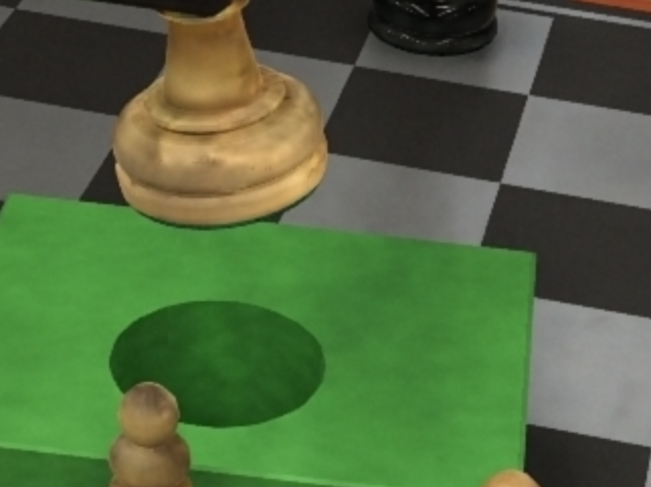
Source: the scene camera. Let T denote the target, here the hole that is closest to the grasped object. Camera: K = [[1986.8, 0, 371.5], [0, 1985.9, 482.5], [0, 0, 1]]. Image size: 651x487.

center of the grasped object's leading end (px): [224, 178]
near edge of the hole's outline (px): [216, 428]
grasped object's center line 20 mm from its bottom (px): [206, 44]
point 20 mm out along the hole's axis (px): [221, 246]
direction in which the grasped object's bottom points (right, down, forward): [0.07, 0.79, 0.61]
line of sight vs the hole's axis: 54.0 deg
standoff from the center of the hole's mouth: 30.7 mm
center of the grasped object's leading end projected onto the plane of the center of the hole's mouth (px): [219, 359]
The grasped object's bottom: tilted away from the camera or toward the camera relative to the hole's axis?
toward
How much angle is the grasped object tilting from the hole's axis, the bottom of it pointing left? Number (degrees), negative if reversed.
-8.2
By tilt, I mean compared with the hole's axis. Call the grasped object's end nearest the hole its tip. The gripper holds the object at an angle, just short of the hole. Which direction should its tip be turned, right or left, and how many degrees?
Left, 8.2 degrees
